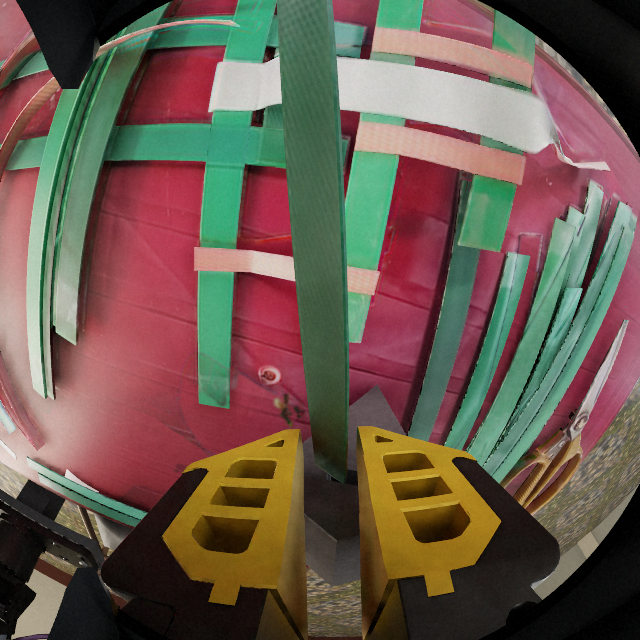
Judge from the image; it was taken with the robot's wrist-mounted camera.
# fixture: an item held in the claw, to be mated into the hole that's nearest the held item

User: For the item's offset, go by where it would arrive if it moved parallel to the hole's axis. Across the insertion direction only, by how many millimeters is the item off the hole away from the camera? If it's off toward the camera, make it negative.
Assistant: -4.7 mm
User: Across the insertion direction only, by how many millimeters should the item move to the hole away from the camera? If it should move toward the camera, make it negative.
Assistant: +4.7 mm
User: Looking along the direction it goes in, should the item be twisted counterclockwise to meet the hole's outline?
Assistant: Yes.
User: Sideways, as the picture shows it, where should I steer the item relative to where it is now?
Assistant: Further right
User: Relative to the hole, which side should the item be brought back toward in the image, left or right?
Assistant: Right
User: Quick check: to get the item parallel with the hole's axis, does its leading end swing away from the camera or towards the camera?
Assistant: Towards
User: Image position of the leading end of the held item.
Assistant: (330, 473)
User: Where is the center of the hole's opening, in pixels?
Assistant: (354, 477)
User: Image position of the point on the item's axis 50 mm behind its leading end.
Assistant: (319, 349)
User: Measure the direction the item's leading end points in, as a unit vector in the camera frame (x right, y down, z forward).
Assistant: [0.07, 0.88, 0.47]
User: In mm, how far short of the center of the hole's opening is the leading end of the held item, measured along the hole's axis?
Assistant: 7.0 mm
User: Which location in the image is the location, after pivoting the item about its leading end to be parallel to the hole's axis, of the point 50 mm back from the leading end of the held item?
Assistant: (335, 340)
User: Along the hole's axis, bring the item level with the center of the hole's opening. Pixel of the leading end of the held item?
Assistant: (329, 486)
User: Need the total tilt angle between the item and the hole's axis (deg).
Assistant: 7 degrees
